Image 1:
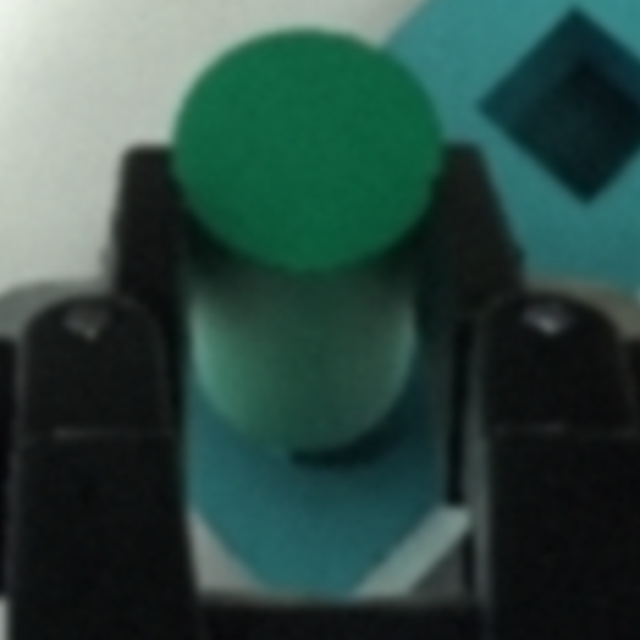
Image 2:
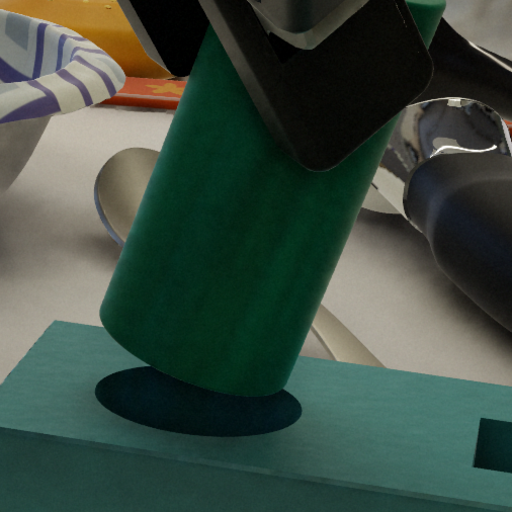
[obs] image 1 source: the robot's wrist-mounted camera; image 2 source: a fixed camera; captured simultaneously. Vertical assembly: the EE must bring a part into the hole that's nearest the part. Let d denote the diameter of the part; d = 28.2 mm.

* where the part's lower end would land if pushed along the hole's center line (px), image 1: [310, 355]
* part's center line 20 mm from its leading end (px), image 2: [243, 220]
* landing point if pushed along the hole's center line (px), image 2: [187, 392]
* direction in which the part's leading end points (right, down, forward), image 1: [0.07, 0.56, 0.83]
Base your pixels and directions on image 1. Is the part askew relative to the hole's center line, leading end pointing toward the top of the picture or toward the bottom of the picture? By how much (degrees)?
10° down
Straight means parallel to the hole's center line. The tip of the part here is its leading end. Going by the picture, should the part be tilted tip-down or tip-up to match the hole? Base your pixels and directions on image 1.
tip-up
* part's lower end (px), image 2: [192, 347]
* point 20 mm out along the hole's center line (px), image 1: [302, 328]
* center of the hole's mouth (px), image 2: [198, 399]
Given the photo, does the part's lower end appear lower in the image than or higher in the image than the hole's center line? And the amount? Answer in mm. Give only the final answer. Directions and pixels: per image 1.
0 mm
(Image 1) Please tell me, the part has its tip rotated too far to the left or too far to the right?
Too far to the left.
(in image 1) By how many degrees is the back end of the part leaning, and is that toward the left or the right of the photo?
12°, toward the right.
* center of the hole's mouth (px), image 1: [331, 357]
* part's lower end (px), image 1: [300, 345]
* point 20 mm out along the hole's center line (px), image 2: [211, 263]
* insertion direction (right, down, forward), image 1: [0.28, 0.40, 0.87]
